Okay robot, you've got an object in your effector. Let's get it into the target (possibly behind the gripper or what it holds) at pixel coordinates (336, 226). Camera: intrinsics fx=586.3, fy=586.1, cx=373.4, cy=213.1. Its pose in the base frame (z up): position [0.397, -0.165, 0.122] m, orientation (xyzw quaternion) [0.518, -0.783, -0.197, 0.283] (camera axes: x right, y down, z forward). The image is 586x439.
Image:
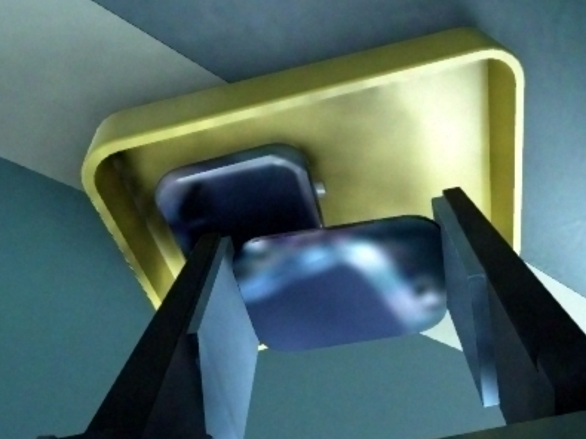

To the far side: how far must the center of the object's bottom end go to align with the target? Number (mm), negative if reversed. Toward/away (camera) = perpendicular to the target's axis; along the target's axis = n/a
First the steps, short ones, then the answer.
Leading end at (345, 284), target at (336, 226)
Gap along the axis ≈ 10.5 mm
Pushed straight in, it lands at (336, 255)
Its miss has a component of 27.7 px to the far side
Scale that way ≈ 3.12 px/mm
Offset = 27.7 / 3.12 = 8.9 mm
=> -8.9
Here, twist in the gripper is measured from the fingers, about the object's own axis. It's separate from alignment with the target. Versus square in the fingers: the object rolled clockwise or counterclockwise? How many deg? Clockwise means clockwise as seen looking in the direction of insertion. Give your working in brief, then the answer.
Across its leading end, its midline runs from (247, 299) to (442, 270)
Square in the fingers, that would run from (248, 301) to (442, 267)
So it's rolled about 2° clockwise
=> clockwise, 2°
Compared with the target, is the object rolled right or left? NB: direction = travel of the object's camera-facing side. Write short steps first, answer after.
Across its leading end, its midline runs from (247, 299) to (442, 270)
Matched to the target, that would run from (248, 302) to (442, 267)
So it's rolled about 2° right
=> right
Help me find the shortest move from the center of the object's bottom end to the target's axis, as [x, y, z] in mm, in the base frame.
[8.5, -3.1, 0.0]
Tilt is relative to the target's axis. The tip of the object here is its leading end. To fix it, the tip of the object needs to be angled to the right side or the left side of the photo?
It needs to be angled to the left side.
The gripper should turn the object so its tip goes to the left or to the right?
So the tip goes to the left.
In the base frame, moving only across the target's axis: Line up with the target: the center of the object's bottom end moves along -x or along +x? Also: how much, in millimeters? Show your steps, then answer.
Move right ≈ 1.9 mm, along [-0.14, -0.99, 0.00]
Move to the far side ≈ -8.9 mm, along [-0.99, 0.14, 0.00]
x: 1.9 × -0.14 + -8.9 × -0.99 = 8.5 mm
=> +x, 8.5 mm
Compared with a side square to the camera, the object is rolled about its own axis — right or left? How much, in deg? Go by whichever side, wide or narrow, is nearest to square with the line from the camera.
left, 4°
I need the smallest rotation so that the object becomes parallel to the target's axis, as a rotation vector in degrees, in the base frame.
[8, -2, 0]
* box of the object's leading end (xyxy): [236, 213, 444, 345]
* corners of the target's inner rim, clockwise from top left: (79, 159), (516, 49), (513, 272), (196, 364)
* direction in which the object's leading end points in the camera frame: [-0.11, -0.62, 0.77]
